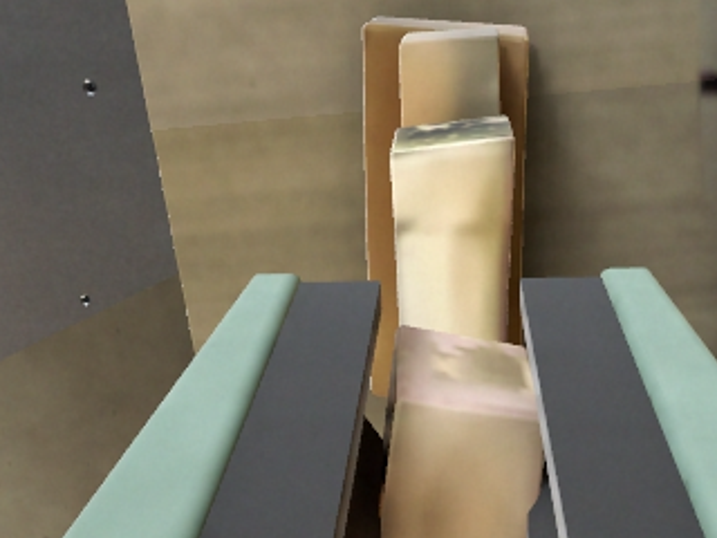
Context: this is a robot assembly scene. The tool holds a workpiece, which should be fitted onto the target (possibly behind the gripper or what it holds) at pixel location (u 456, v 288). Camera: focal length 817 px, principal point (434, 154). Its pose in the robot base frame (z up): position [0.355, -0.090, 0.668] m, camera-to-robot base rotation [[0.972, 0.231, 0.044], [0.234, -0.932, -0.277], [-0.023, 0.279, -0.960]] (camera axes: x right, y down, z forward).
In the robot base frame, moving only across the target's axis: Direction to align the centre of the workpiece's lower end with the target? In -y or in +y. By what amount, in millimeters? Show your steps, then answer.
Move right ≈ -0.1 mm, along [0.97, 0.25, 0.00]
Move away from the camera ≈ 5.5 mm, along [0.25, -0.97, 0.00]
y: -0.1 × 0.25 + 5.5 × -0.97 = -5.4 mm
So: -y, 5.4 mm

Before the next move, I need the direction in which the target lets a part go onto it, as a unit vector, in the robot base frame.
[0.00, 0.00, -1.00]

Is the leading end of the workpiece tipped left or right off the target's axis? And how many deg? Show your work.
Leading end at (458, 421)
10 mm back along its center line: (459, 486)
If it were straight, that would be at (458, 486)
The difference has a component of 0.4 px right
At about 11.08 px/mm, that's 0.4 / 11.08 = 0.0 mm
Its rear end leans asin(0.0 / 10) = 0° that way
So: 0°

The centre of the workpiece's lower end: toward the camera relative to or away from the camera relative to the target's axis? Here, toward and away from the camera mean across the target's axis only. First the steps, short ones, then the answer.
Leading end at (458, 421), target at (456, 288)
Gap along the axis ≈ 42.6 mm
Pushed straight on, it lands at (456, 255)
Its miss has a component of 33.3 px toward the camera
Scale that way ≈ 6.02 px/mm
Offset = 33.3 / 6.02 = 5.5 mm
So: toward

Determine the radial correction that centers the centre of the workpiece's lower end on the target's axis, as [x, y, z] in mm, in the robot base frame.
[1.3, -5.4, 0.0]

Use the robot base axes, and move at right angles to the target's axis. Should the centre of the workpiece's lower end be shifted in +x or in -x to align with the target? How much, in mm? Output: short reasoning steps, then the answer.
Move right ≈ -0.1 mm, along [0.97, 0.25, 0.00]
Move away from the camera ≈ 5.5 mm, along [0.25, -0.97, 0.00]
x: -0.1 × 0.97 + 5.5 × 0.25 = 1.3 mm
So: +x, 1.3 mm

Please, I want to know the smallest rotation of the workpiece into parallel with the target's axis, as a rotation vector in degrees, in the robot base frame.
[0, 0, 0]
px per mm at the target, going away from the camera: 5.9
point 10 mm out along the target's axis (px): (456, 319)
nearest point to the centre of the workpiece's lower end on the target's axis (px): (457, 467)
